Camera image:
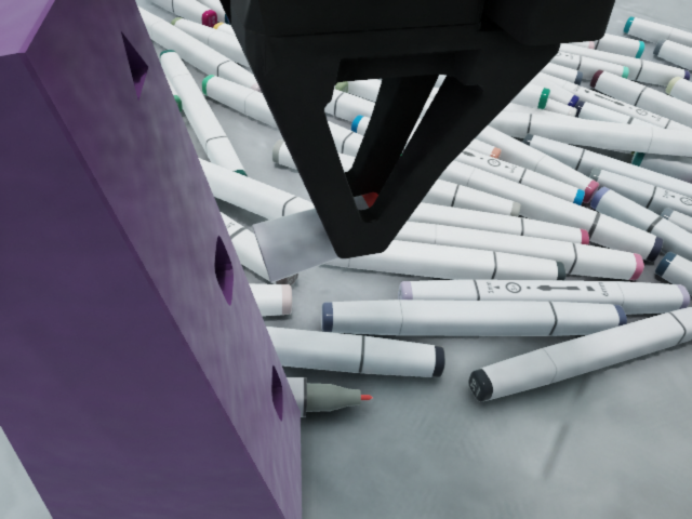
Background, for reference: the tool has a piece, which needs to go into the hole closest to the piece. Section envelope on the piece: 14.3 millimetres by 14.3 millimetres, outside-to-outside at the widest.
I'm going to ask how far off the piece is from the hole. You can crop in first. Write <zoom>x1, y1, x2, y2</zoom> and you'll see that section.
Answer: <zoom>170, 180, 360, 370</zoom>
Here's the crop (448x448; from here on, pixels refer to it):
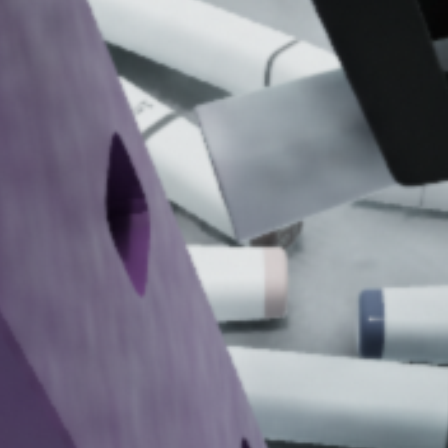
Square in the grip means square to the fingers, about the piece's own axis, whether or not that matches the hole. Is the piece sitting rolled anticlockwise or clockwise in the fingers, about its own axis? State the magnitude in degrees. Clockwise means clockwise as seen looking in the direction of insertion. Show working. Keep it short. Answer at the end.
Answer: Across its leading end, its midline runs from (201, 135) to (230, 218)
Square in the fingers, that would run from (203, 139) to (228, 213)
So it's rolled about 6° anticlockwise
=> 6 degrees anticlockwise
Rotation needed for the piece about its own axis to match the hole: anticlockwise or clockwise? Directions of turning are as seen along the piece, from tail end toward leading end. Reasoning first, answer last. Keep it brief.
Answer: Across its leading end, its midline runs from (201, 135) to (230, 218)
Matched to the hole, that would run from (202, 138) to (229, 215)
So it's rolled about 5° anticlockwise
=> clockwise
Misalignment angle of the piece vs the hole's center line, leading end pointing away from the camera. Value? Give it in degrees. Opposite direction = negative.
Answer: -12
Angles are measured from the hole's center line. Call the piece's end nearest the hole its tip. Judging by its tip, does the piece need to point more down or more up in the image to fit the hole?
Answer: up
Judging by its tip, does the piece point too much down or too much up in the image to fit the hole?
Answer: down
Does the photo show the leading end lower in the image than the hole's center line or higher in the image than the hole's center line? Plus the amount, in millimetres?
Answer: 3.0 mm higher
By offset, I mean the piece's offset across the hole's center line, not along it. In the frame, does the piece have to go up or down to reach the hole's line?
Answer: It has to go down in the frame.
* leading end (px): (215, 175)
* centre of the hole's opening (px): (128, 214)
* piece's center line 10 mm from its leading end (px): (294, 150)
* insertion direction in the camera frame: [-0.99, 0.16, 0.07]
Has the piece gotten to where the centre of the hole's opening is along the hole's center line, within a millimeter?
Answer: no
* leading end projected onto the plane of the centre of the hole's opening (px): (131, 189)
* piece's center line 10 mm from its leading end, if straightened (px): (296, 162)
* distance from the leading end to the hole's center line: 4.5 mm
